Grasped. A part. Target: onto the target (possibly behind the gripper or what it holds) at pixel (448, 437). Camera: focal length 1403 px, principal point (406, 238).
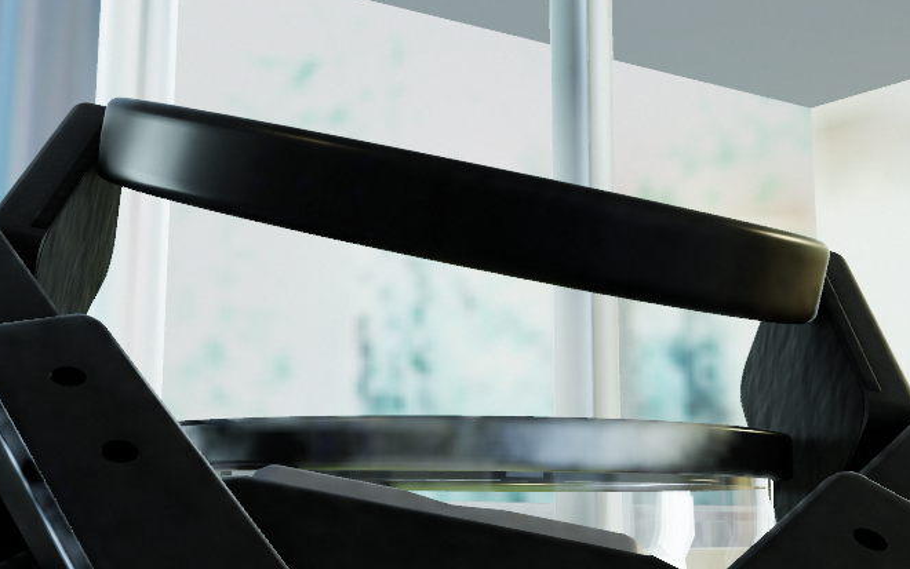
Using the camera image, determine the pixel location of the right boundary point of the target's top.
(785, 439)

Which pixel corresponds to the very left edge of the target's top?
(117, 434)

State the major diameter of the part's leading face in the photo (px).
735 px

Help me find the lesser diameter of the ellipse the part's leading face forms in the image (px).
30 px

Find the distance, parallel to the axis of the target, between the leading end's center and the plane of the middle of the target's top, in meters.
0.0214 m

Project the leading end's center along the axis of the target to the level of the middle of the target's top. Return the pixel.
(450, 435)

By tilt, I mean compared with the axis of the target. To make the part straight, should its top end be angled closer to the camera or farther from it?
It should be angled farther from the camera.

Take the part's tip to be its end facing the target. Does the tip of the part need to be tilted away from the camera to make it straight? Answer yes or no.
no

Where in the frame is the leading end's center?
(451, 247)

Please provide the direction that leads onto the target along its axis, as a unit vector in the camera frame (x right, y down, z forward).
[-0.01, 0.98, -0.19]

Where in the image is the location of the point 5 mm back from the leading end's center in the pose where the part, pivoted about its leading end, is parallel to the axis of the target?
(451, 204)

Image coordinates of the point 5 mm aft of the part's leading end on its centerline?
(459, 204)

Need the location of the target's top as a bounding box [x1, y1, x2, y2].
[110, 414, 791, 451]

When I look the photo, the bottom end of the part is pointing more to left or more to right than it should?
left

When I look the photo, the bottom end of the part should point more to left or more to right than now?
right

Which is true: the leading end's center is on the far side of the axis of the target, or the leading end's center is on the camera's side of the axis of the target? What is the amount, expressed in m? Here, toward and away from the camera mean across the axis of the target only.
Hard to tell from this view: somewhere between 0.0100 m to the camera's side and 0.0030 m to the far side. I'd look again from closer, or from another side.
